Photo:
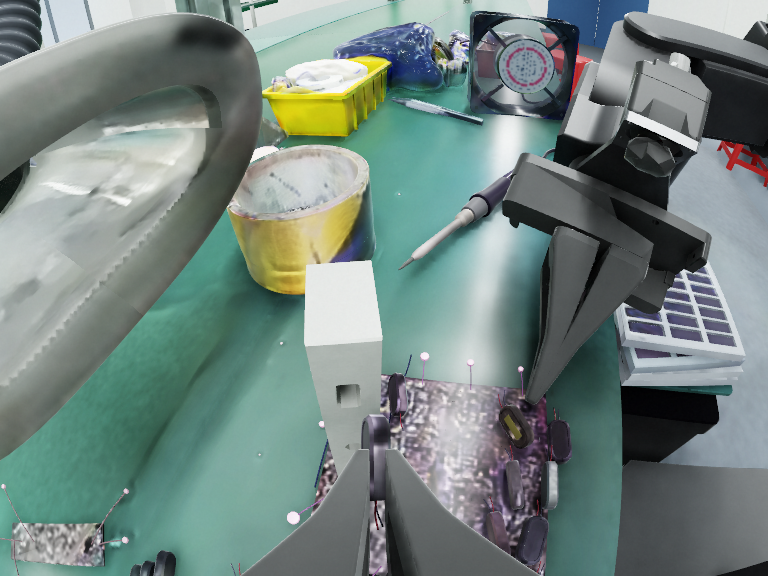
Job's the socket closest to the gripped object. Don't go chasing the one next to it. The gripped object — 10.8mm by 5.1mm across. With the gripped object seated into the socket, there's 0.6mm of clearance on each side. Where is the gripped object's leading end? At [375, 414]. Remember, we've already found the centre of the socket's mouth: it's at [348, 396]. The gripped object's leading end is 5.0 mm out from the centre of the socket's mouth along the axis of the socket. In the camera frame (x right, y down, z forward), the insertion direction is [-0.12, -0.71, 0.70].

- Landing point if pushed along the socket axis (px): [373, 397]
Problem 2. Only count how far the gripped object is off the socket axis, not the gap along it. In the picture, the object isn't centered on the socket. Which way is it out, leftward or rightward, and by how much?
Rightward, 6.2 mm
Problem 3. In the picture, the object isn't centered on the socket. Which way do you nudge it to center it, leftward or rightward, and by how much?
Leftward, 6.2 mm
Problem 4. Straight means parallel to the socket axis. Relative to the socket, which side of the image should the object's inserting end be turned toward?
Left
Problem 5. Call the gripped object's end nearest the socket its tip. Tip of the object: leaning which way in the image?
Right
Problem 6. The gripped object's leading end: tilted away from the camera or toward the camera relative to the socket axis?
Toward
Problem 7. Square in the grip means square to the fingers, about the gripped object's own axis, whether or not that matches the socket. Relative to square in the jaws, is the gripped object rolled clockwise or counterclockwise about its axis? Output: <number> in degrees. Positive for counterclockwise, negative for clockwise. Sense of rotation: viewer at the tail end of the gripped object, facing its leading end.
-14
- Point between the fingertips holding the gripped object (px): [376, 468]
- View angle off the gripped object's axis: 87°
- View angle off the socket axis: 61°
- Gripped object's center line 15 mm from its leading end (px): [375, 474]
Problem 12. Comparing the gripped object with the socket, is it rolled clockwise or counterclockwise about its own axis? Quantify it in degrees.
Clockwise, 13°
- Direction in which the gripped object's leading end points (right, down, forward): [-0.01, -0.93, 0.36]
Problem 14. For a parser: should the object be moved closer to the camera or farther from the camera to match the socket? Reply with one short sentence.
It should be moved closer to the camera.
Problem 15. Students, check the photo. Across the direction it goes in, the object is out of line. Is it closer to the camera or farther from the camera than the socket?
Farther
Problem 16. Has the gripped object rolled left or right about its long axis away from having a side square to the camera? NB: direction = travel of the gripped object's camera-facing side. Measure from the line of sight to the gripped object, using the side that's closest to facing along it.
Right
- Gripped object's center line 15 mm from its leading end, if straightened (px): [382, 471]
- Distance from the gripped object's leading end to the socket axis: 6.4 mm
